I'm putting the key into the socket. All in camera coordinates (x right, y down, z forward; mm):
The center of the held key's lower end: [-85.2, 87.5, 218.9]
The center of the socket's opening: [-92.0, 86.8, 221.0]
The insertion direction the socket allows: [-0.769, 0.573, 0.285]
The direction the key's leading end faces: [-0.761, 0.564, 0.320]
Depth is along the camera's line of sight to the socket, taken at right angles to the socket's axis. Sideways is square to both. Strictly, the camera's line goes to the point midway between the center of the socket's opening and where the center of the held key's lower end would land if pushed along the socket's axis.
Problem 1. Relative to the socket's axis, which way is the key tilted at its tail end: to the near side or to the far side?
Near side
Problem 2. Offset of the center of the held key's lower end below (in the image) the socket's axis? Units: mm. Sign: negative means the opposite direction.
4.7
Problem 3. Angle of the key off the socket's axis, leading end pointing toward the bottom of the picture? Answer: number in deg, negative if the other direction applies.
0
